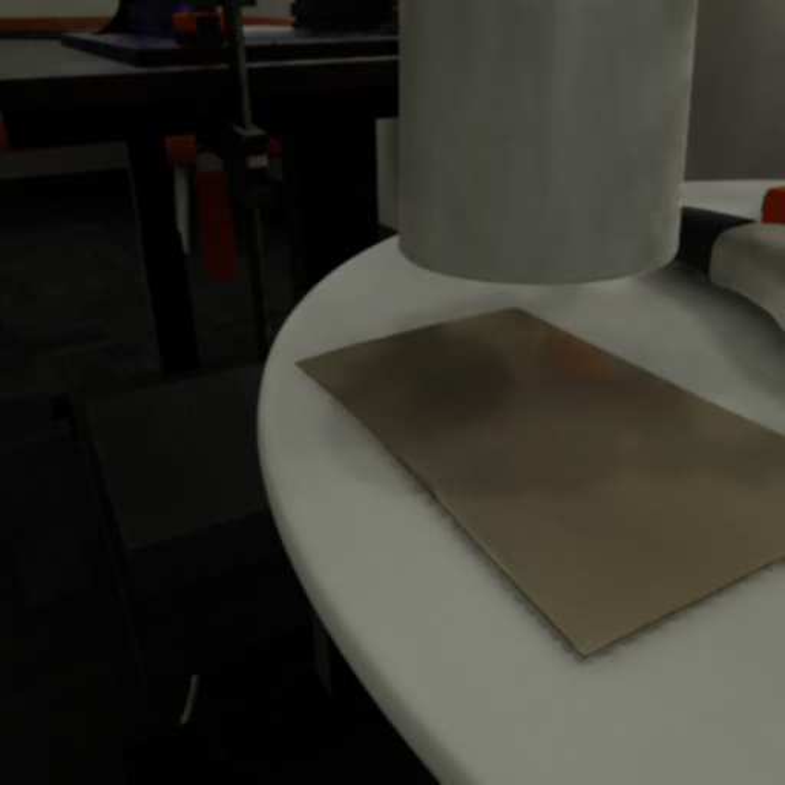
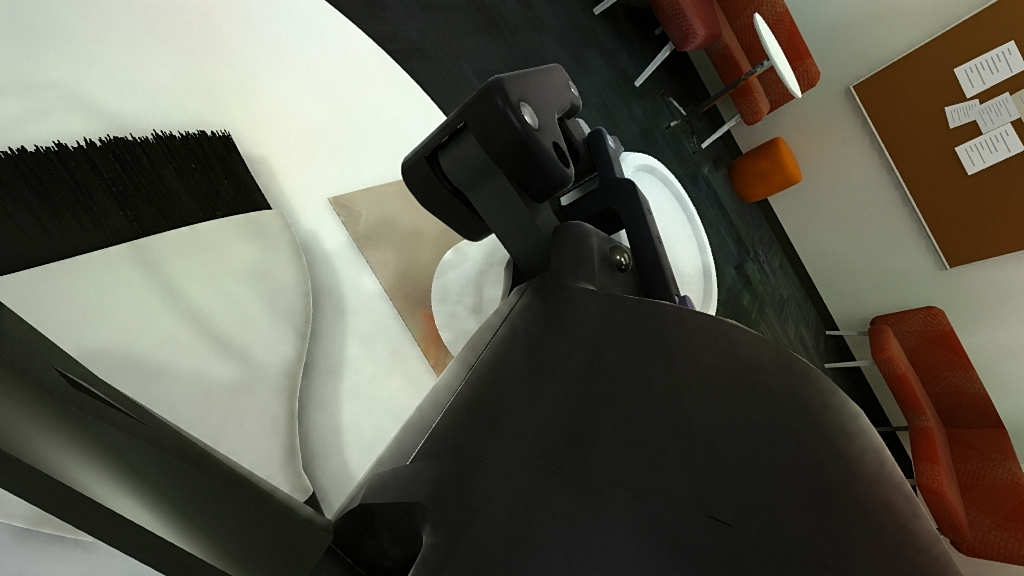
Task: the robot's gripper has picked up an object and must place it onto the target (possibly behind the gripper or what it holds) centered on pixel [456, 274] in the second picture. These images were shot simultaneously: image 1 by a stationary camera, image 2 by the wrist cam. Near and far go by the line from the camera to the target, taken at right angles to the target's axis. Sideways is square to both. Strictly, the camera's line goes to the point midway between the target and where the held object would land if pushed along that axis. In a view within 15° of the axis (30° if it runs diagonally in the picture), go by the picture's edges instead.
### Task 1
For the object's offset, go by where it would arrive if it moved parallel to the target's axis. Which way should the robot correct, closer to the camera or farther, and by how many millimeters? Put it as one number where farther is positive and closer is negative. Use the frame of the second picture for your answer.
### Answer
+19.1 mm
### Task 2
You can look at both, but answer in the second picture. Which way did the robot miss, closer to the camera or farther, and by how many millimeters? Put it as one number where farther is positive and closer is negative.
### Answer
-19.1 mm
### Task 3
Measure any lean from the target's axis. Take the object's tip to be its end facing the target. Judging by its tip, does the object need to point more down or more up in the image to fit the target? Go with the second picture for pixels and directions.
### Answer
down
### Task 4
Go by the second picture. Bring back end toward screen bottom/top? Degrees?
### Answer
Toward screen top, 3°
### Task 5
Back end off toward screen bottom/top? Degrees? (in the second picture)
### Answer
Toward screen bottom, 3°
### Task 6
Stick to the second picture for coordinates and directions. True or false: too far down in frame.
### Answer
True
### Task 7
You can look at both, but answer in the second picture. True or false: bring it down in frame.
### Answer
False
